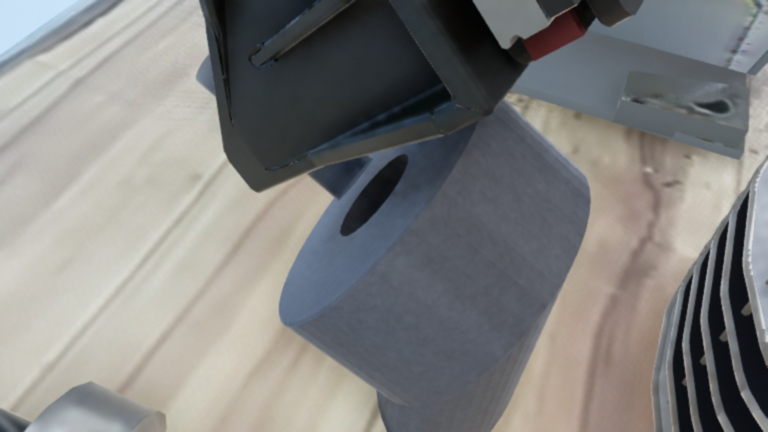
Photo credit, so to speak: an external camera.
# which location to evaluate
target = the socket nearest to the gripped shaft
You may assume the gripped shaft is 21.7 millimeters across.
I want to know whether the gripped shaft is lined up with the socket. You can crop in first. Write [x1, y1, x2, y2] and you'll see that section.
[310, 100, 470, 260]
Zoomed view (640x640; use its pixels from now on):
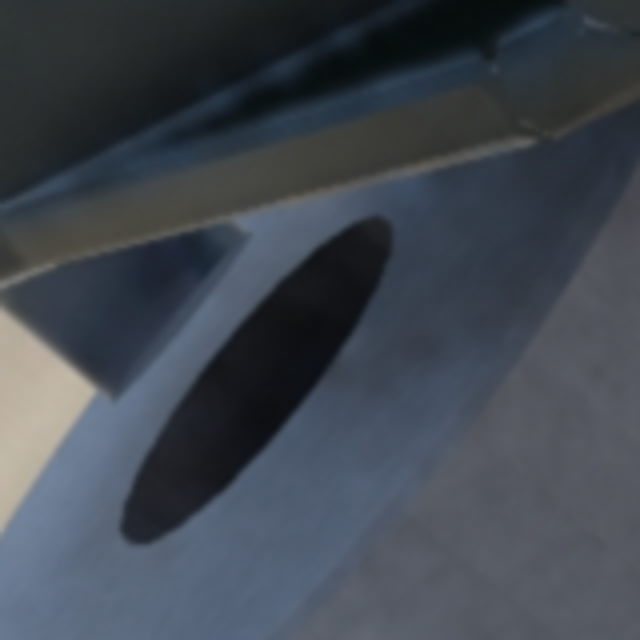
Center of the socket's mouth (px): (254, 378)
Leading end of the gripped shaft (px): (181, 317)
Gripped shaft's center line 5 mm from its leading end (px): (116, 263)
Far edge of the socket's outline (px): (218, 349)
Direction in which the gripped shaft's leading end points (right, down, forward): [0.77, 0.64, 0.00]
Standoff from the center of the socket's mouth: 4.5 mm
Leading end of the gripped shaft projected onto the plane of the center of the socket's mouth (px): (239, 364)
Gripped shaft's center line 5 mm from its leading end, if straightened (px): (116, 264)
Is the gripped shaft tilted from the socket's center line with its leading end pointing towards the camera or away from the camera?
Towards
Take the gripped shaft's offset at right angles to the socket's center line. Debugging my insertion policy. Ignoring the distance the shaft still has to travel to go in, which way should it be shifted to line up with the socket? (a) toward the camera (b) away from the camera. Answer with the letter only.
a
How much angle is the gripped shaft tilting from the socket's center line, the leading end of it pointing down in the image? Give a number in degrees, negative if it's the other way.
0.5
